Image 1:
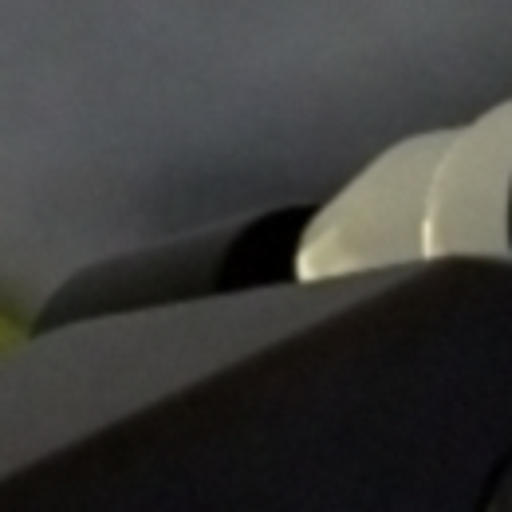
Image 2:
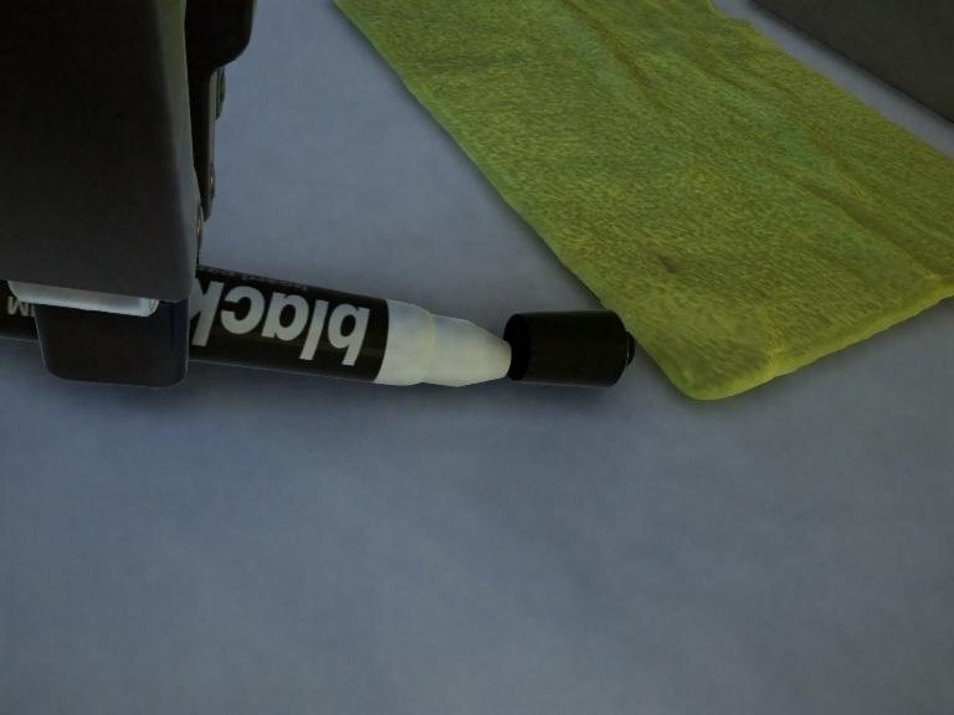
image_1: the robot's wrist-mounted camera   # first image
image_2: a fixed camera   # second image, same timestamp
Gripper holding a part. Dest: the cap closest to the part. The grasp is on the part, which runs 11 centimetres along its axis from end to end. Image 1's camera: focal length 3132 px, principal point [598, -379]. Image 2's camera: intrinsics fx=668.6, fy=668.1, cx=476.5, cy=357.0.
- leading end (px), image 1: [352, 266]
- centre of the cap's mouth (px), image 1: [314, 322]
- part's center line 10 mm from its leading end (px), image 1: [443, 254]
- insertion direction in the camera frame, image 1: [-0.58, 0.36, 0.73]
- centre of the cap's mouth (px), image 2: [517, 347]
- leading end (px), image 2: [503, 359]
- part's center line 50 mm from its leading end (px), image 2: [267, 323]
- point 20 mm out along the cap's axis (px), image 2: [429, 346]
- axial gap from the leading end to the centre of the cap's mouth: 0.23 cm
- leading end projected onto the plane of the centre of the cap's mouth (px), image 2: [512, 359]
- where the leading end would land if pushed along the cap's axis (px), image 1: [333, 273]
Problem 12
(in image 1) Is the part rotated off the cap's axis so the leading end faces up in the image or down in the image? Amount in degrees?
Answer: up, 8°
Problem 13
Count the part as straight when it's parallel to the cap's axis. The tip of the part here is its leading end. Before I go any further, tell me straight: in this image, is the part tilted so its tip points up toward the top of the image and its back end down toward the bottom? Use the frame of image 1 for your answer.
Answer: Yes
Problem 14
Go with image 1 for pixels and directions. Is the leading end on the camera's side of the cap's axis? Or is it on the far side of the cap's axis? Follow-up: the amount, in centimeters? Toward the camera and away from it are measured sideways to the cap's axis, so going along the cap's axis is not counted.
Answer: far side, 0.25 cm
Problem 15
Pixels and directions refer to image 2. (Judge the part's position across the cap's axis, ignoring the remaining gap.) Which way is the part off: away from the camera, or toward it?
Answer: away
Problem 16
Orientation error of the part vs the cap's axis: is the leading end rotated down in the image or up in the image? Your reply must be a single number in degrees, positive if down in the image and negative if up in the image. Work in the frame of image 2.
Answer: +8
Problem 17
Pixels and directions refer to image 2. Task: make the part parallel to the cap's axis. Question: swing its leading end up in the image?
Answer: yes
